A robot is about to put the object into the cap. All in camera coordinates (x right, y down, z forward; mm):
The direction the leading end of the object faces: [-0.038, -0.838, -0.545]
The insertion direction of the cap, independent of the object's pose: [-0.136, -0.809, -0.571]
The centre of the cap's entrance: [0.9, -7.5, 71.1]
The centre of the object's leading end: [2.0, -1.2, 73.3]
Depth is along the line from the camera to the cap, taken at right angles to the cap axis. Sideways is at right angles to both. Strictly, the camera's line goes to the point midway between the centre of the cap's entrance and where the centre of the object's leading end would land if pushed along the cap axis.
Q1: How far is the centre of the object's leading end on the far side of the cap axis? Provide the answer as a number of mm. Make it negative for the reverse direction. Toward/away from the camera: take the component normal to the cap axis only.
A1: -1.8

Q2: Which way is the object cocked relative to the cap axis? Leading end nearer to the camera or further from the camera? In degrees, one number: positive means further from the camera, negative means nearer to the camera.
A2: 2

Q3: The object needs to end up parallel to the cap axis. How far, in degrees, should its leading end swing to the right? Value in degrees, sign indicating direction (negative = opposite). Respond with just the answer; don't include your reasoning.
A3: -6
